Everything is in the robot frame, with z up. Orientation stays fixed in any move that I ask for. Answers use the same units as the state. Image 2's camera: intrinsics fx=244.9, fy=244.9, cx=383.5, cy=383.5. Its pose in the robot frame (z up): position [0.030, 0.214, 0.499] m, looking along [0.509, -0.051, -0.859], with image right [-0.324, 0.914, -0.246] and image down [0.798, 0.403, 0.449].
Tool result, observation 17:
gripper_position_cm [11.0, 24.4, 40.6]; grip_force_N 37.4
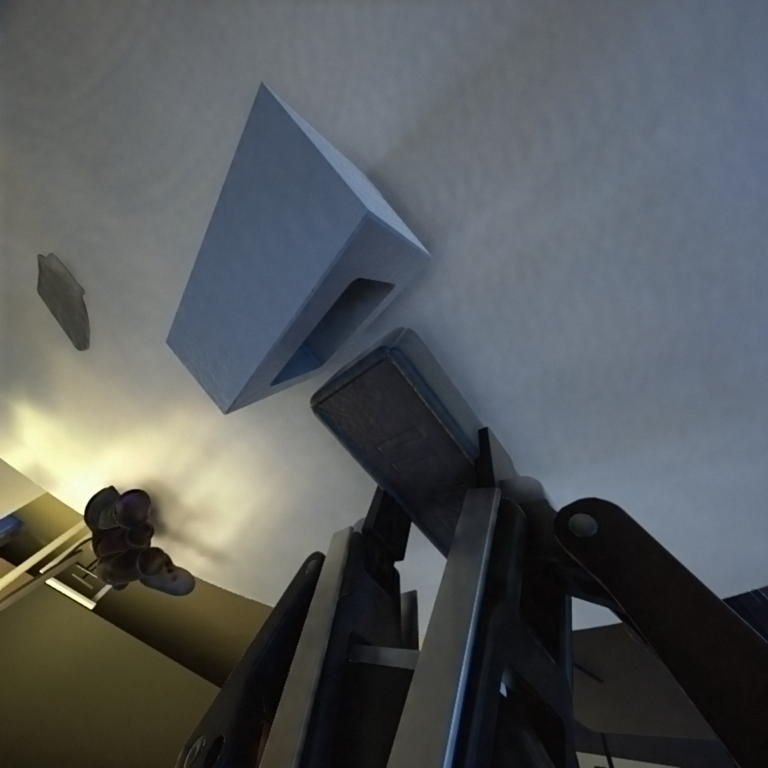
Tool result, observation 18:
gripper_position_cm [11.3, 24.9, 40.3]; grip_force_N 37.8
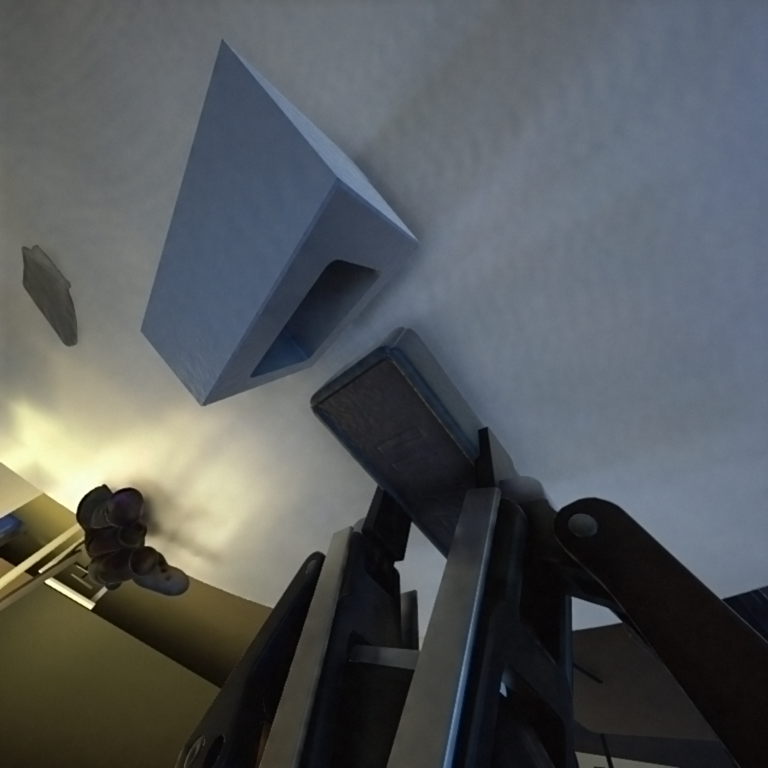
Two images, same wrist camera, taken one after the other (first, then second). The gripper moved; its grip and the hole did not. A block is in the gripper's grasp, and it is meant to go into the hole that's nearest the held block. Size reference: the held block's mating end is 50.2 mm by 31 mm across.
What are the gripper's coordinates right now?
[11.3, 24.9, 40.3]

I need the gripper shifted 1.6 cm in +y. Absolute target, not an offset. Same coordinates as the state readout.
[11.3, 26.5, 40.3]

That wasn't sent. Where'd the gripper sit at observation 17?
[11.0, 24.4, 40.6]
